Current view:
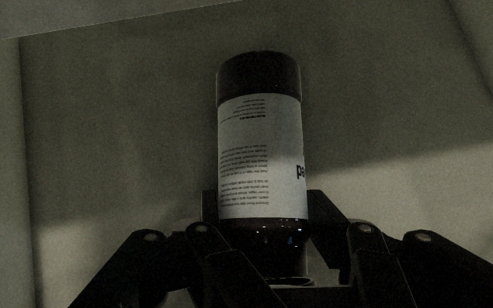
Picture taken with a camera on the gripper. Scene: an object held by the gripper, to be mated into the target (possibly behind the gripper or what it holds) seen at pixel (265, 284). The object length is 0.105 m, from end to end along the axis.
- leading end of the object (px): [264, 272]
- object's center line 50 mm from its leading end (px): [260, 169]
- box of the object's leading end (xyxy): [222, 269, 307, 277]
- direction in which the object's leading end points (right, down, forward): [-0.01, 0.97, -0.23]
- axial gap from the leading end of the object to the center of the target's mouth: 0.52 cm
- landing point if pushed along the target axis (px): [266, 284]

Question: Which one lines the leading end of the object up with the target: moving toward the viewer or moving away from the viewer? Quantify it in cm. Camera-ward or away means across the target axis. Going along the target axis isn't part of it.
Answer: Hard to tell from this view: probably between 0.40 cm toward and 1.10 cm away. A closer look or another angle would help.

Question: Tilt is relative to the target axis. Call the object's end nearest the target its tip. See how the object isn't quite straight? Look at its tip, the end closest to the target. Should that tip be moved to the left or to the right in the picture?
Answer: Right

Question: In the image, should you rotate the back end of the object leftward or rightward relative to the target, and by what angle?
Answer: Leftward, 8°

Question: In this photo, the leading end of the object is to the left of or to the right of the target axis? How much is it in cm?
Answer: right, 0.04 cm
